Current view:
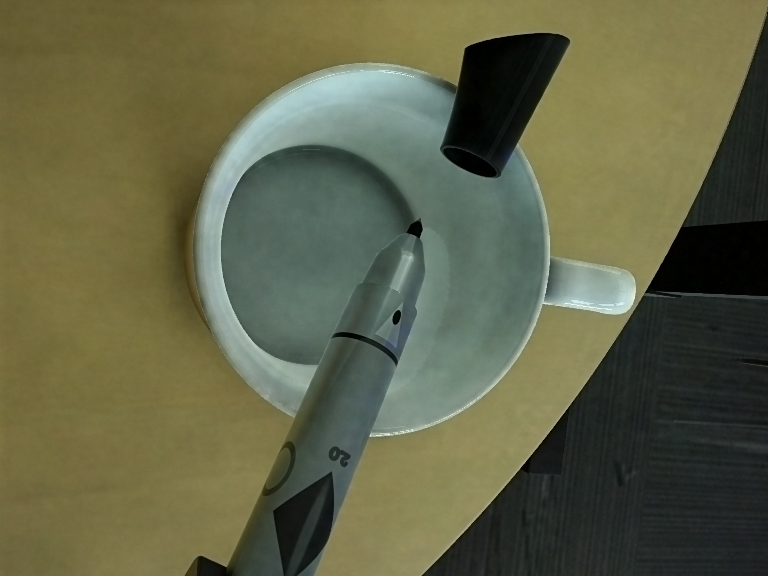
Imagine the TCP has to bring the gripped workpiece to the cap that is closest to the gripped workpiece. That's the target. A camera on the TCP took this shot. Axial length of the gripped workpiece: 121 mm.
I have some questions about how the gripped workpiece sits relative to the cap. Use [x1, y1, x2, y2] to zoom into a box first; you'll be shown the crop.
[330, 80, 580, 330]
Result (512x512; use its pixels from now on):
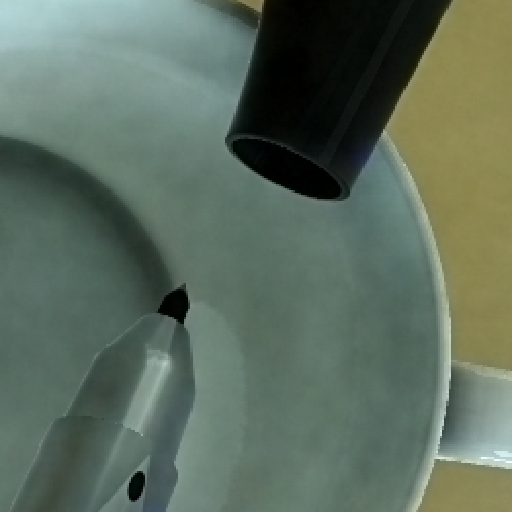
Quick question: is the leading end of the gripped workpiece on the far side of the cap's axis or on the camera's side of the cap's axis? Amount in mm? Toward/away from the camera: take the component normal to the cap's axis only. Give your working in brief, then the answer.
Leading end at (185, 282), cap at (286, 168)
Gap along the axis ≈ 18.4 mm
Pushed straight in, it lands at (255, 142)
Its miss has a component of 8.9 px towards the camera
Scale that way ≈ 2.7 px/mm
Offset = 8.9 / 2.7 = 3.3 mm
So: Camera's side, 3.3 mm
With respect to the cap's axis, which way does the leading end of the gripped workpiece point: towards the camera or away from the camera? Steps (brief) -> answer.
If it were straight, the gripped workpiece would be seen about 78° from end-on
It's seen about 56° from end-on
Its rear end leans 78 - 56 = 22° towards the camera, so its leading end points away from the camera
So: Away
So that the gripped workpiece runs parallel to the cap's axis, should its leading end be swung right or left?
Right
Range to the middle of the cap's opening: 17.3 cm
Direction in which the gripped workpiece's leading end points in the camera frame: [0.35, -0.82, 0.46]
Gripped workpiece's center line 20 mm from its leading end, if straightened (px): (107, 438)
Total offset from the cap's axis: 5.7 mm
